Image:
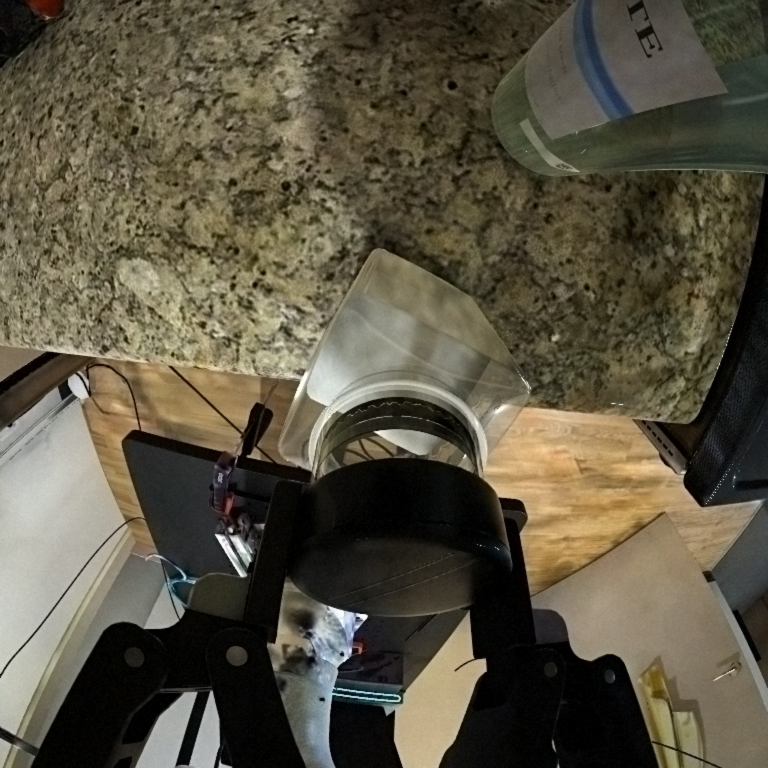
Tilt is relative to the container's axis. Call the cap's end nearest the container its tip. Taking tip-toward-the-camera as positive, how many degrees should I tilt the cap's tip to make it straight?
-11 degrees

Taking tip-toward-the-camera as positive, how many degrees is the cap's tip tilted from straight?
11 degrees

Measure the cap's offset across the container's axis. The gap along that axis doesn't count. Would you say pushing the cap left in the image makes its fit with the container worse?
No

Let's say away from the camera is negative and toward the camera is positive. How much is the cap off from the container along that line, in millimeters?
-3.9 mm

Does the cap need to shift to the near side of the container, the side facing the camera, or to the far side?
near
